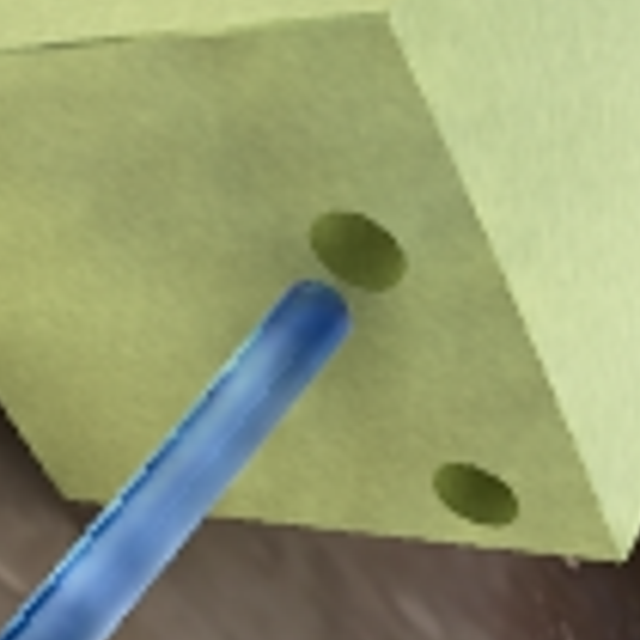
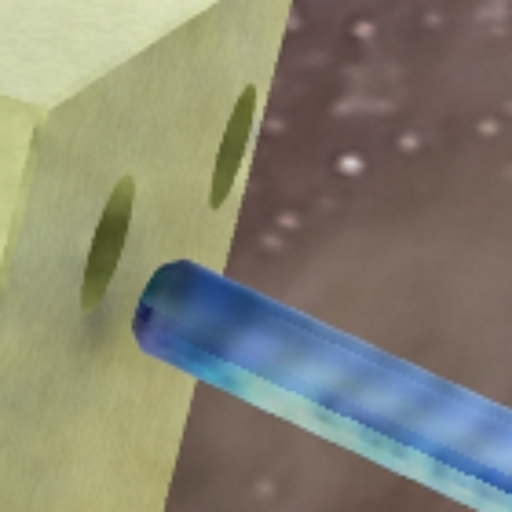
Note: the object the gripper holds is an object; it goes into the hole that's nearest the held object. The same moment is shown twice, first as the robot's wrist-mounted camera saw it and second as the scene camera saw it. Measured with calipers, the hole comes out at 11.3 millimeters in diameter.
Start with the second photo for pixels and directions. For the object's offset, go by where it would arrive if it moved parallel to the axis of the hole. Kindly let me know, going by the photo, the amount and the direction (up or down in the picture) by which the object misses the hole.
Down, 3.0 mm
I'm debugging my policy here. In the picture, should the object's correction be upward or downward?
Upward
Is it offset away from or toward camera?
Away
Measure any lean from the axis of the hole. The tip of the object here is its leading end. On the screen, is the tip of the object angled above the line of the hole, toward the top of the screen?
Yes
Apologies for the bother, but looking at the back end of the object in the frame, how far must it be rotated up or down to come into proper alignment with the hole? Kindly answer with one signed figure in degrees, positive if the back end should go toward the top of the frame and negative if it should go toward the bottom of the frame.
+7°
